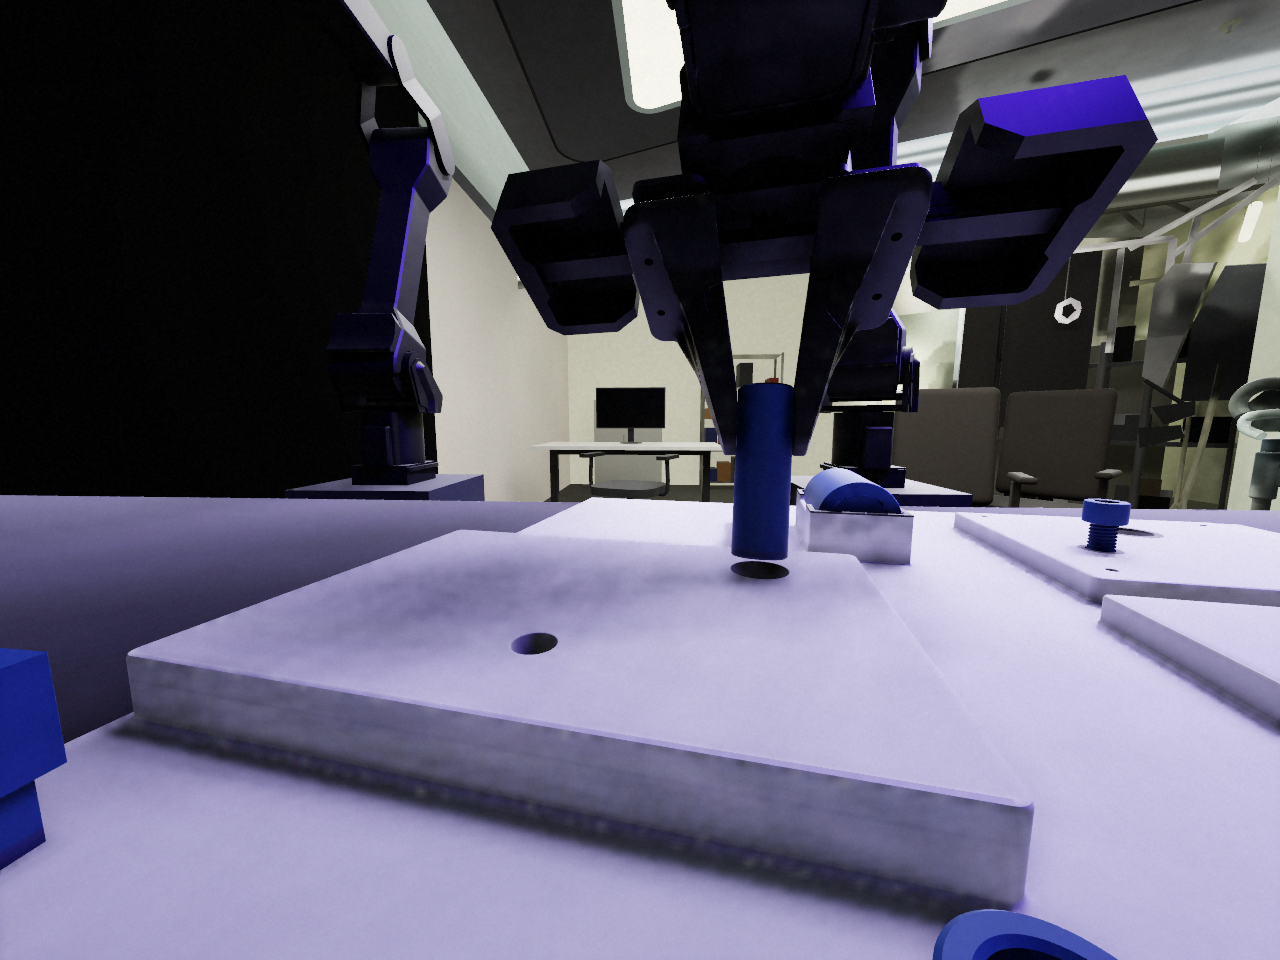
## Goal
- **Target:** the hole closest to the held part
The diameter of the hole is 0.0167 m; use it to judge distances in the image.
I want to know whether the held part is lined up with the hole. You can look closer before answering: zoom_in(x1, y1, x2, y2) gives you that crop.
zoom_in(620, 370, 890, 640)
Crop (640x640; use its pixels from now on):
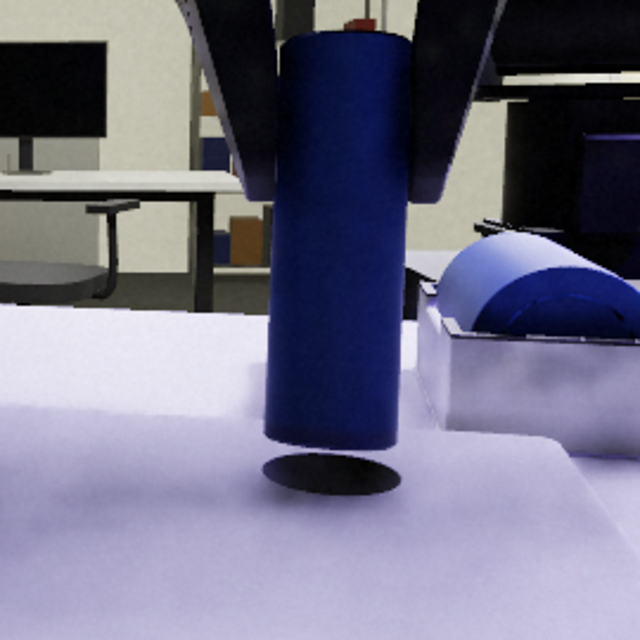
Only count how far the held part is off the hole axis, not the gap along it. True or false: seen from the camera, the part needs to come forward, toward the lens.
False
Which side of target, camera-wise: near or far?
Near.
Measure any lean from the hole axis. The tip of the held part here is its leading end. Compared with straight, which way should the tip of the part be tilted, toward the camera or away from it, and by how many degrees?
Away from the camera, 8°
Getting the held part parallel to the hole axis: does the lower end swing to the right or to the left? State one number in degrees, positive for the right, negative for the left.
0
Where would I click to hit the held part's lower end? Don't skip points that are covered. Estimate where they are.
(329, 441)
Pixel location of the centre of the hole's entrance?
(330, 472)
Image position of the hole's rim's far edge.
(331, 452)
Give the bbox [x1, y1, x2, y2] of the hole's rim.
[262, 452, 401, 494]
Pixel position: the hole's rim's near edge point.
(329, 494)
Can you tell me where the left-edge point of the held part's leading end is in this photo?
(263, 436)
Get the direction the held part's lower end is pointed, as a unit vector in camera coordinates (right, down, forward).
[-0.04, 1.00, -0.01]
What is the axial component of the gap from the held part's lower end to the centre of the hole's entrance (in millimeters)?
4.4 mm
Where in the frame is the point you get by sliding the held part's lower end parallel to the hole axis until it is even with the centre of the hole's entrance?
(328, 475)
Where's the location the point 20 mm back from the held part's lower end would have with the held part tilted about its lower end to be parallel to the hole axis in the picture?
(334, 281)
